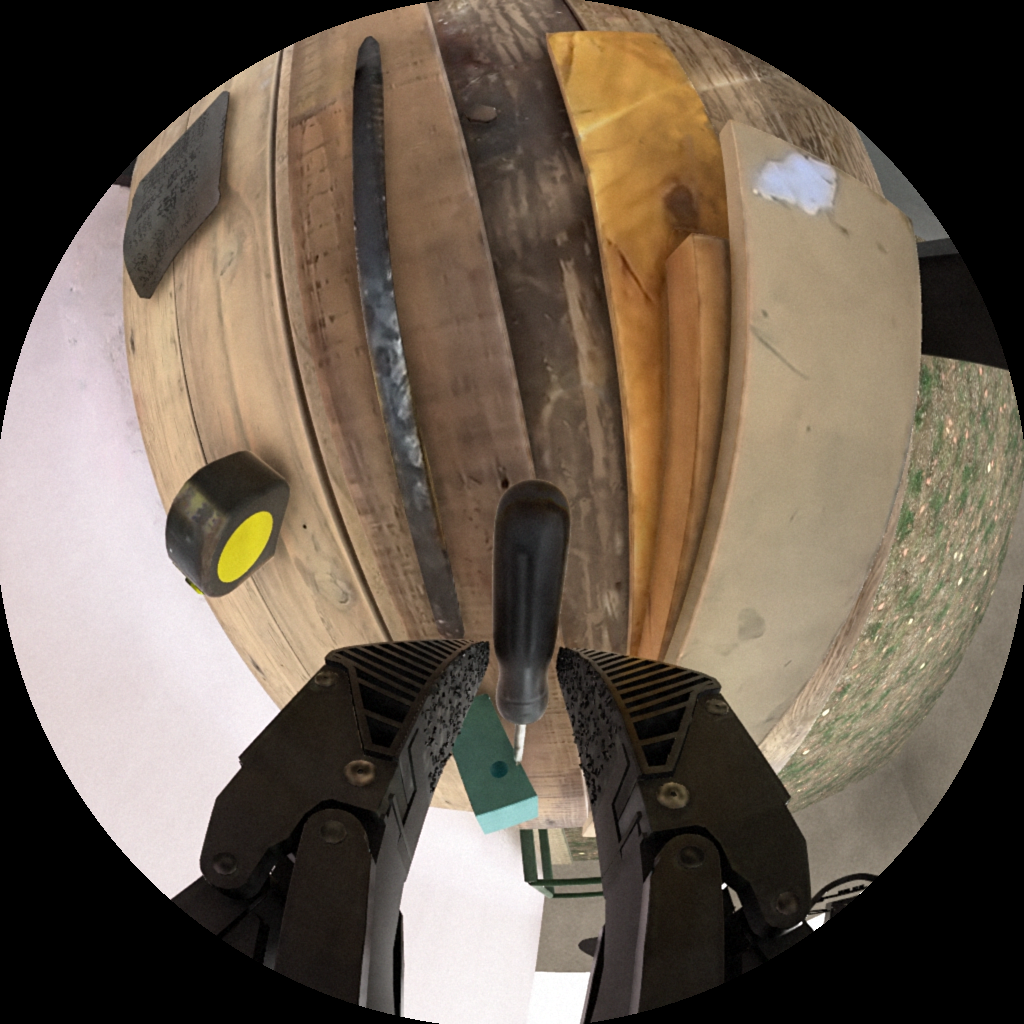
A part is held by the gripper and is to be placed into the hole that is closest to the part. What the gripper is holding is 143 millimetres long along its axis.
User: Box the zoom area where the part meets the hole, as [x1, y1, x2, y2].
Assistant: [460, 710, 560, 810]
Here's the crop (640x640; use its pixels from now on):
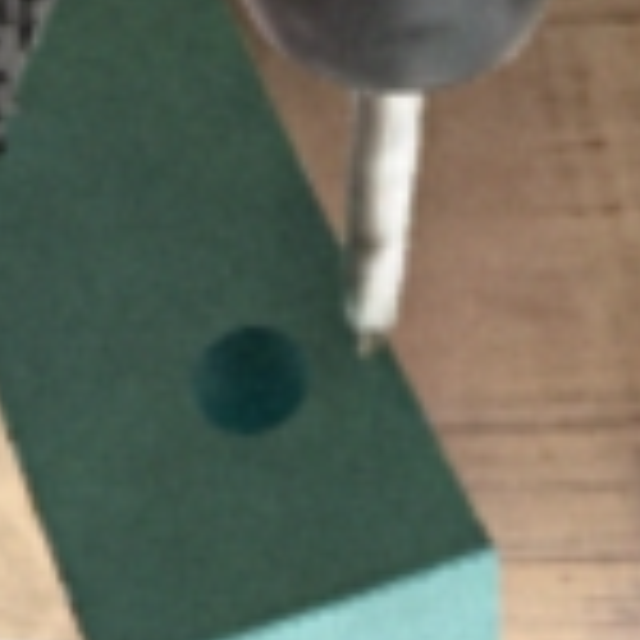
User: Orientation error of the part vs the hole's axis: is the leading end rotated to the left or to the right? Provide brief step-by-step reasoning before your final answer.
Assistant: Leading end at (366, 351)
30 mm back along its center line: (383, 172)
If it were straight, that would be at (342, 163)
The difference has a component of 38.9 px to the right
At about 15.03 px/mm, that's 38.9 / 15.03 = 2.6 mm
Its back end leans asin(2.6 / 30) = 5° that way, so its leading end points to the left
So: Left
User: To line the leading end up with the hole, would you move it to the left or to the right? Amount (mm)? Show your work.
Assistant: Leading end at (366, 351), hole at (251, 379)
Gap along the axis ≈ 0.8 mm
Pushed straight in, it lands at (367, 356)
Its miss has a component of 118.3 px to the right
Scale that way ≈ 13.14 px/mm
Offset = 118.3 / 13.14 = 9.0 mm
So: Left, 9.0 mm
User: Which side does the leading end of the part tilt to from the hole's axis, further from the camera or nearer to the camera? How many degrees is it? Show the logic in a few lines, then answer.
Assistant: Leading end at (366, 351)
30 mm back along its center line: (383, 172)
If it were straight, that would be at (342, 163)
The difference has a component of 14.7 px nearer to the camera
At about 12.07 px/mm, that's 14.7 / 12.07 = 1.2 mm
Its back end leans asin(1.2 / 30) = 2° that way, so its leading end points further from the camera
So: Further, 2°
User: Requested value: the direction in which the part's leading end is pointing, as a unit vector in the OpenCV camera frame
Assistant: [-0.03, 0.91, 0.41]
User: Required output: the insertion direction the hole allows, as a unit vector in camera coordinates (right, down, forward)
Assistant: [0.06, 0.92, 0.39]
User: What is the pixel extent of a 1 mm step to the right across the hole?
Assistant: 13.2
